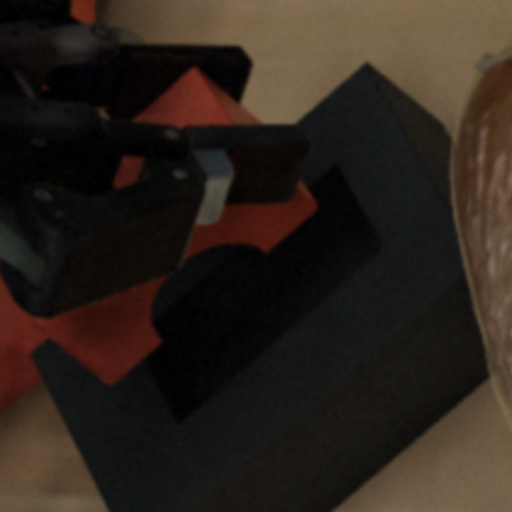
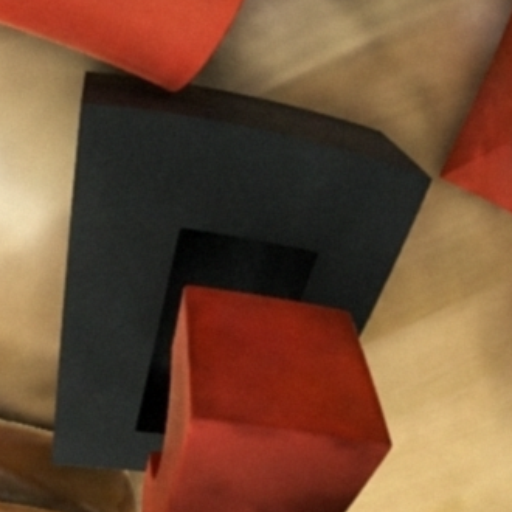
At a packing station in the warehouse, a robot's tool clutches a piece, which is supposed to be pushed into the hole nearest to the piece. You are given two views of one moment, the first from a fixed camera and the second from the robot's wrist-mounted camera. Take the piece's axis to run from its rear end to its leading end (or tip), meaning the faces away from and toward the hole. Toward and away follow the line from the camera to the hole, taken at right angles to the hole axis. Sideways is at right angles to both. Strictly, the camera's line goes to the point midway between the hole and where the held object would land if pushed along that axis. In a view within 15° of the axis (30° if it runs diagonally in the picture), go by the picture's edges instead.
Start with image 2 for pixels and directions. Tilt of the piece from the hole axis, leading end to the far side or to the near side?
near side

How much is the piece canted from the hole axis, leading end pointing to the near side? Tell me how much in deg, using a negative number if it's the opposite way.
2

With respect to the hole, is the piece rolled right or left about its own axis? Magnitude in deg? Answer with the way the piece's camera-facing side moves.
3 degrees left

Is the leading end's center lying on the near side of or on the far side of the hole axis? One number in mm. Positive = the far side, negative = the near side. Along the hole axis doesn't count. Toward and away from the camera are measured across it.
-3.2

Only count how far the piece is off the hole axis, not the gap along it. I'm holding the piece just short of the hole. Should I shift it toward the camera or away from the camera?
I should shift it away from the camera.
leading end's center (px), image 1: [188, 256]
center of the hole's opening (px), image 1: [257, 293]
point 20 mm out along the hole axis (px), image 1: [214, 260]
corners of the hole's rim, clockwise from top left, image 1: [132, 338], [336, 162], [384, 247], [177, 425]
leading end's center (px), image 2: [231, 412]
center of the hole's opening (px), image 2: [217, 350]
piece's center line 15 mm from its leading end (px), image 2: [235, 459]
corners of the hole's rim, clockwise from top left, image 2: [179, 227], [318, 252], [241, 441], [134, 431]
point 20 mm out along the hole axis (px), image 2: [227, 398]
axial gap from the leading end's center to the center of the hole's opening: 28.5 mm
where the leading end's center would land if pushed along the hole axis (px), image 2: [216, 342]
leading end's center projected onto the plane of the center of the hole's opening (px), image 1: [250, 303]
